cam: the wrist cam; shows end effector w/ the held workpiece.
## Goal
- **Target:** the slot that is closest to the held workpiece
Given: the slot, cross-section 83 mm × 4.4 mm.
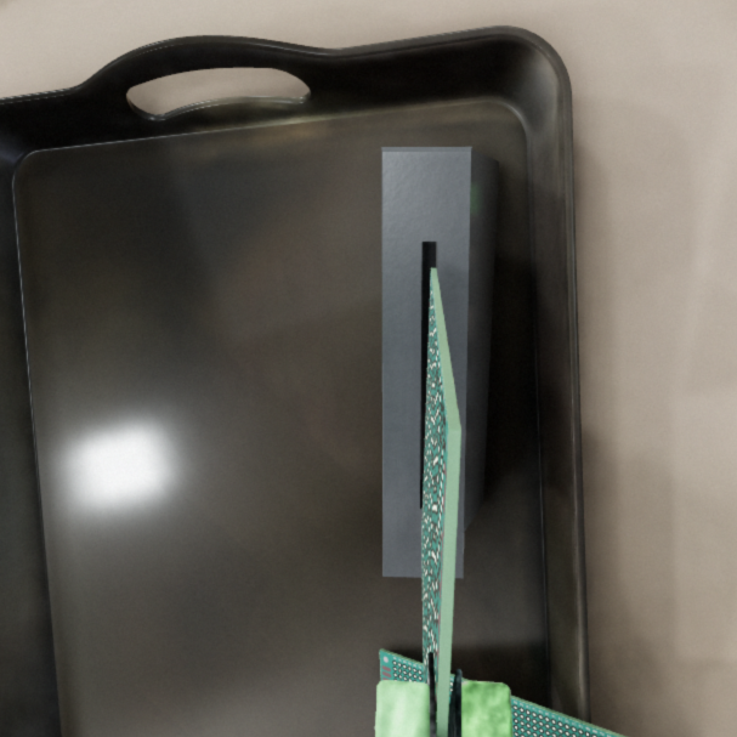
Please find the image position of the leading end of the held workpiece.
[428, 406]
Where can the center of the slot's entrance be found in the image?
[428, 380]
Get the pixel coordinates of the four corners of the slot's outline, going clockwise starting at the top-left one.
[422, 241], [437, 241], [434, 509], [420, 508]
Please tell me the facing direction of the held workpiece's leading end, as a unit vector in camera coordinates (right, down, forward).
[0.04, -0.22, 0.98]
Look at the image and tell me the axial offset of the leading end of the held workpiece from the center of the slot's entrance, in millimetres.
11.7
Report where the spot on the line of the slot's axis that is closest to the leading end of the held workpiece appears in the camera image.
[428, 392]
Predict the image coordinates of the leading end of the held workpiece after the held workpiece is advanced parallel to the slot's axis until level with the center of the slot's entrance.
[428, 393]
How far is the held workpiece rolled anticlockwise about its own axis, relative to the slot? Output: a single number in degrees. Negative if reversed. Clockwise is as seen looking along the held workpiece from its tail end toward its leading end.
-1.4
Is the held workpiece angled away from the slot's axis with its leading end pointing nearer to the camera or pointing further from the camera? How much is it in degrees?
1.1° nearer
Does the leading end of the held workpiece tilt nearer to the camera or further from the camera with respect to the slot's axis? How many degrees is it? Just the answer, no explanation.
1.1° nearer
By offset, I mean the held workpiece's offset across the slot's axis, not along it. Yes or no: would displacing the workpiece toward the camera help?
Yes
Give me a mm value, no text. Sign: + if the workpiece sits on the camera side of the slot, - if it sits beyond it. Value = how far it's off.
-4.3
